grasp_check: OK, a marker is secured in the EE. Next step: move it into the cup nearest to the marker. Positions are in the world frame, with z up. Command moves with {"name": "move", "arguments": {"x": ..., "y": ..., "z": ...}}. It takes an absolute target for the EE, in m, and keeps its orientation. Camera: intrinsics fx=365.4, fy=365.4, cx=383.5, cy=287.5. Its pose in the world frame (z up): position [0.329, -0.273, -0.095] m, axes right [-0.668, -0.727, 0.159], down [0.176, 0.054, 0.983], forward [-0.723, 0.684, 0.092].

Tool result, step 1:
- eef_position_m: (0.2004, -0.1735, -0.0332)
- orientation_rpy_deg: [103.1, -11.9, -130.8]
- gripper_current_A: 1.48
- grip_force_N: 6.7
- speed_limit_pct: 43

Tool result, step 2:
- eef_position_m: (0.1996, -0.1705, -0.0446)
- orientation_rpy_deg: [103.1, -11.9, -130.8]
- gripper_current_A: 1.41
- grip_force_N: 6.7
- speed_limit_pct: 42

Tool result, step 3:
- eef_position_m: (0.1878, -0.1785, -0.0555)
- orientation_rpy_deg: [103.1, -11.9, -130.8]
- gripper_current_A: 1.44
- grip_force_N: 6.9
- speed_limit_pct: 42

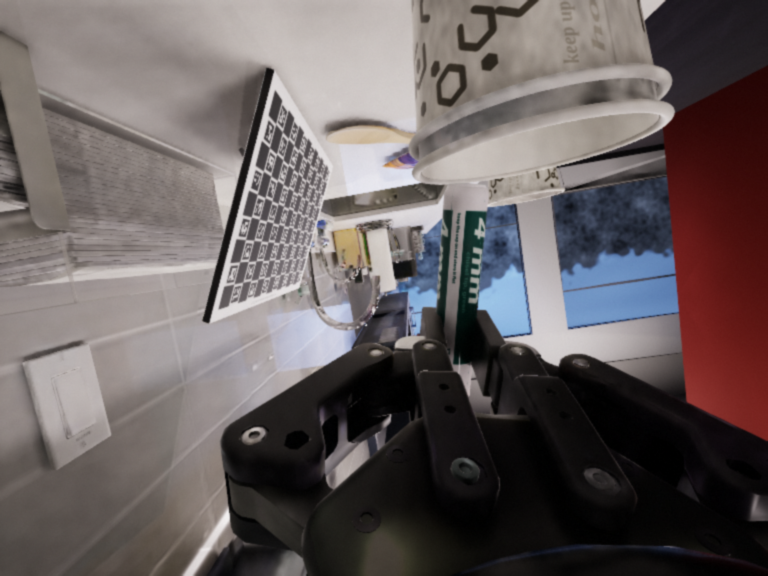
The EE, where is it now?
(0.1878, -0.1785, -0.0555)
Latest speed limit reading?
42%
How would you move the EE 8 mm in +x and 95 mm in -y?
{"name": "move", "arguments": {"x": 0.1958, "y": -0.2735, "z": -0.0555}}
